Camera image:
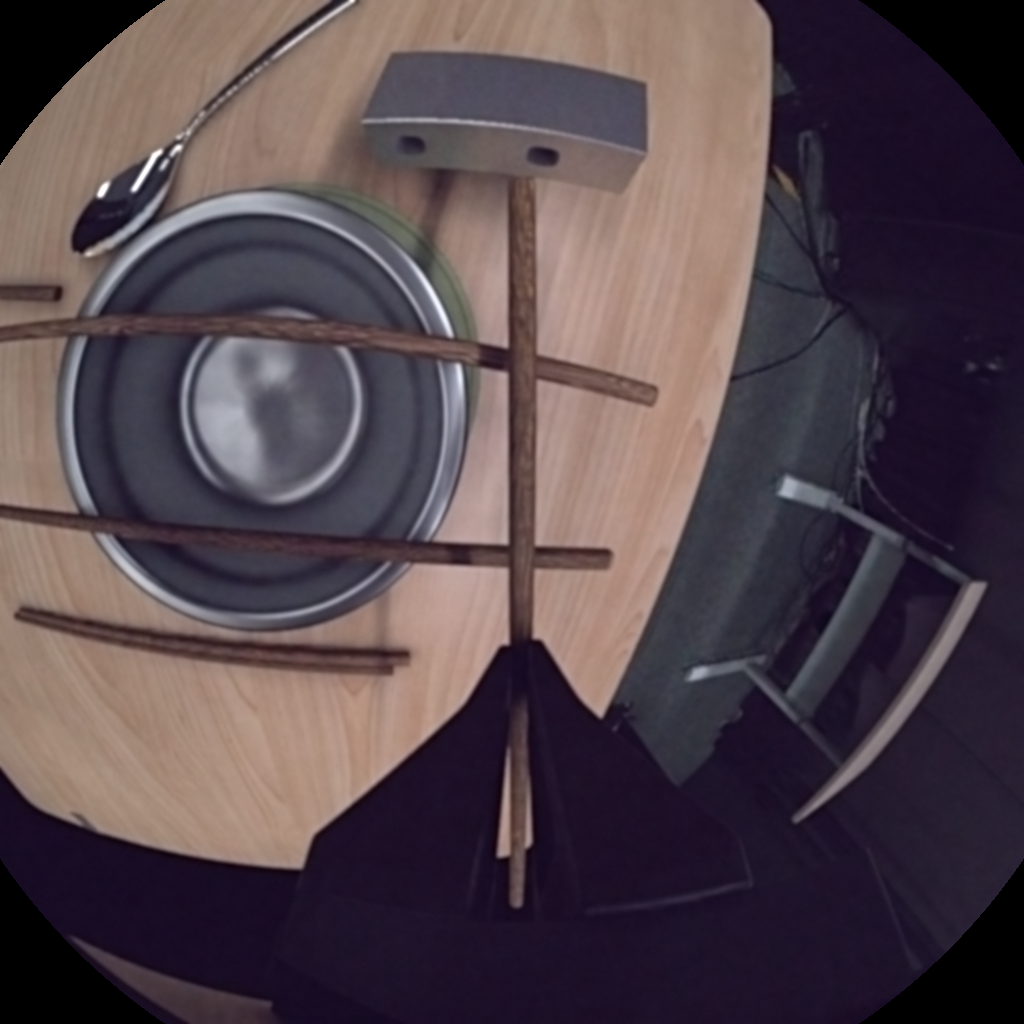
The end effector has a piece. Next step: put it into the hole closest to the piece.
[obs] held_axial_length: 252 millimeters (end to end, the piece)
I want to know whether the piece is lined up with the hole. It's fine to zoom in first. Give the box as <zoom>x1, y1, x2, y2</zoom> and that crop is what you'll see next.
<zoom>400, 90, 580, 270</zoom>
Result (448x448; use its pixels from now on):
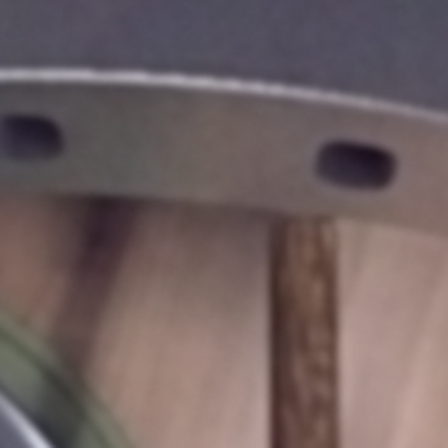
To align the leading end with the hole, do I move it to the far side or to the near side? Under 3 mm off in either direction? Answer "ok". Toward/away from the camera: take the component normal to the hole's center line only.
ok
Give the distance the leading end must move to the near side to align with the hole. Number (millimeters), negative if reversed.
-1
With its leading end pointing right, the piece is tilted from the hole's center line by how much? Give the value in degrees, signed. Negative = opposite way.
-7
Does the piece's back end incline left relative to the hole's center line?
no
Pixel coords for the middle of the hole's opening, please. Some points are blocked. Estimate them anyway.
[355, 166]
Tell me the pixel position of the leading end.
[302, 232]
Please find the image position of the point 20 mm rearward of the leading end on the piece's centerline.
[303, 379]
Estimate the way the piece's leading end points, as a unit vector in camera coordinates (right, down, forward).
[0.00, -0.99, -0.13]
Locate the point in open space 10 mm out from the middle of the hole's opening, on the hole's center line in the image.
[346, 229]
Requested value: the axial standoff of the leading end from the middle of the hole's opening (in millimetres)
12 mm
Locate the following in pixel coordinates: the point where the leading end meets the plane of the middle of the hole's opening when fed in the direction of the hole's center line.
[315, 157]
